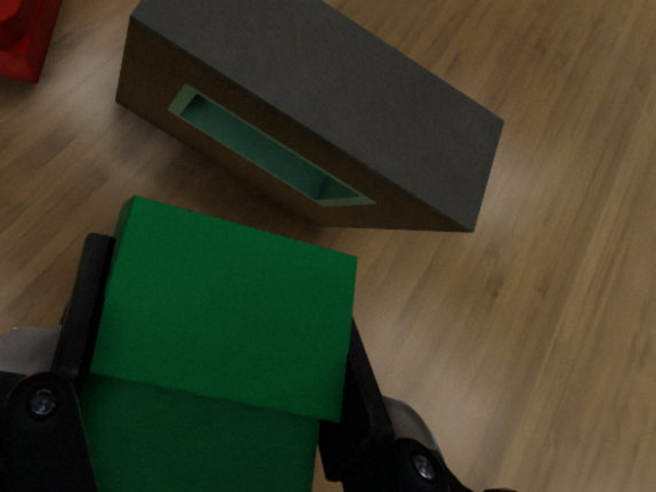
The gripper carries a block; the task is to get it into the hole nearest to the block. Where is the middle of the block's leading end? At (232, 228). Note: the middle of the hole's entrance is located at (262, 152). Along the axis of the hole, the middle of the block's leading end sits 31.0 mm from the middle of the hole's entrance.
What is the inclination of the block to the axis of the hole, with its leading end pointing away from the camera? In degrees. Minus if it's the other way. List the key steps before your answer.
If it were straight, the block would be seen about 83° from end-on
It's seen about 85° from end-on
Its back end leans 85 - 83 = 2° away from the camera, so its leading end points towards the camera
So: -2
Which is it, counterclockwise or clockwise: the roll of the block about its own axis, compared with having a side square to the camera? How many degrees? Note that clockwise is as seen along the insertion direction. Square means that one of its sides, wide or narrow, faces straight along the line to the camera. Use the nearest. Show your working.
Across its leading end, its midline runs from (127, 199) to (329, 255)
Square to the camera, that would run from (129, 203) to (342, 255)
So it's rolled about 18° clockwise
So: 18 degrees clockwise
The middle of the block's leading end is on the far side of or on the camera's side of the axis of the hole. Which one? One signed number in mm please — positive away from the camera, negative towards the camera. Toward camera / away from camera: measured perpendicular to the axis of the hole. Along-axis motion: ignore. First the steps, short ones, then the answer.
Leading end at (232, 228), hole at (262, 152)
Gap along the axis ≈ 31.0 mm
Pushed straight in, it lands at (277, 138)
Its miss has a component of 19.2 px towards the camera
Scale that way ≈ 0.94 px/mm
Offset = 19.2 / 0.94 = 20.4 mm
So: -20.4
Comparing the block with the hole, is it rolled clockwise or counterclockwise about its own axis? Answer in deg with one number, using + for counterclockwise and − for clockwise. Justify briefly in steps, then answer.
Across its leading end, its midline runs from (127, 199) to (329, 255)
Matched to the hole, that would run from (127, 199) to (330, 255)
So it's rolled about 1° clockwise
So: -1
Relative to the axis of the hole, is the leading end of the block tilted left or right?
Left
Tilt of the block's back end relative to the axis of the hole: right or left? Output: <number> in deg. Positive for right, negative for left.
15
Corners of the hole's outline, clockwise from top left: (197, 93), (361, 196), (315, 200), (179, 115)
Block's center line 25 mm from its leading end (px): (213, 323)
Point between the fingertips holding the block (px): (211, 278)
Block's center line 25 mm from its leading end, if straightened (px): (190, 314)
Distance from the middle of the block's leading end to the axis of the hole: 20.6 mm
